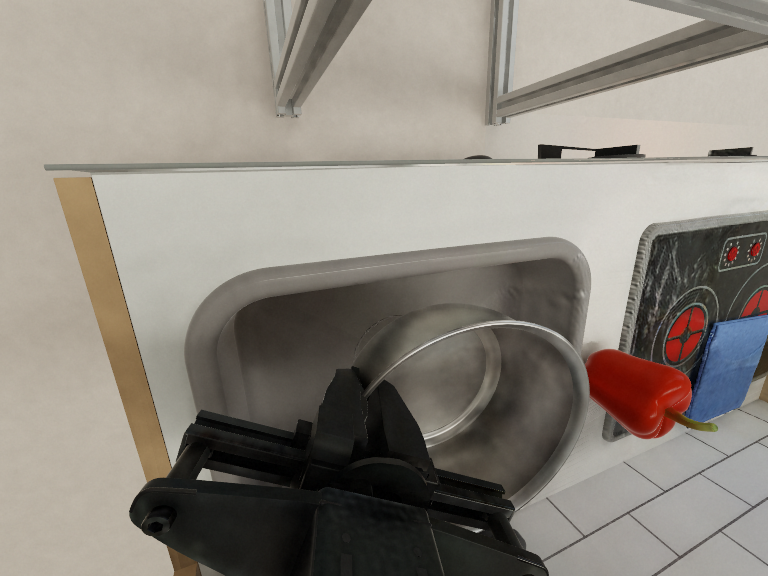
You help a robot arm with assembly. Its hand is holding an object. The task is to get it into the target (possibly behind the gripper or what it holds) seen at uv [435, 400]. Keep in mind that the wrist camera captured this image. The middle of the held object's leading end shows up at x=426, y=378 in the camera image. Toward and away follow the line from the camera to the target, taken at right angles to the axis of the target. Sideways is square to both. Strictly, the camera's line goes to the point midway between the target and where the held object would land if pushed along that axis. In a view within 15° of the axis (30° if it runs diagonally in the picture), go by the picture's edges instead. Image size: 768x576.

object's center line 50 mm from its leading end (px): x=474, y=444
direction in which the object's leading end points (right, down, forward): [-0.29, -0.31, 0.91]
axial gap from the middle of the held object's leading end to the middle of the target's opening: 6.4 mm
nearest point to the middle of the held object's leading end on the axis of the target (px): x=441, y=407
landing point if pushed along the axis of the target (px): x=420, y=372

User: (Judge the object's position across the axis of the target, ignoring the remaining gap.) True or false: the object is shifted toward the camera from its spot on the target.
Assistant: True

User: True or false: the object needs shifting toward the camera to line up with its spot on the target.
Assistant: False

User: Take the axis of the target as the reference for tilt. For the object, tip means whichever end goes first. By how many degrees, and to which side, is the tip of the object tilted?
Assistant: 5° to the right
